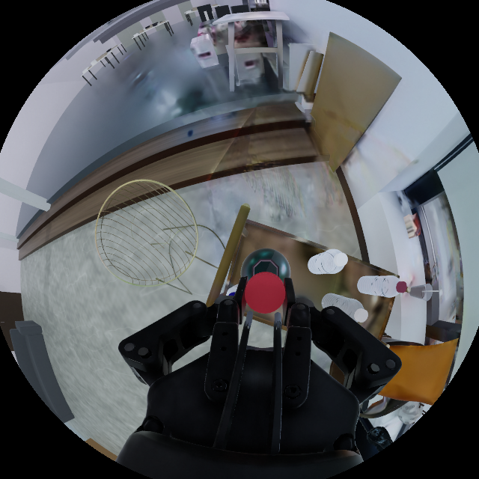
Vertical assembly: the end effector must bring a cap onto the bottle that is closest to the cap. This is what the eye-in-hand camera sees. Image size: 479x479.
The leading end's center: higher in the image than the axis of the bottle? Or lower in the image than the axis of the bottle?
lower
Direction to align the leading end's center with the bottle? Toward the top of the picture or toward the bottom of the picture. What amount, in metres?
0.0160 m up
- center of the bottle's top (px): (265, 272)
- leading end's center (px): (265, 291)
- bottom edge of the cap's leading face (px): (265, 310)
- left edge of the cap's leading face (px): (245, 291)
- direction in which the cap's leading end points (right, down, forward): [0.15, 0.20, 0.97]
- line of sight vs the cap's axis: 5°
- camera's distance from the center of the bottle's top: 15.6 cm
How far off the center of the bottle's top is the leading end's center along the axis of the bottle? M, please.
Can't tell exactly when looking along the axis: about 0.0000 to 0.0120 m. A look from the side would help.
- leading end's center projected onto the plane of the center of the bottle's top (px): (265, 290)
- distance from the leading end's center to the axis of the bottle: 0.0161 m
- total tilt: 1°
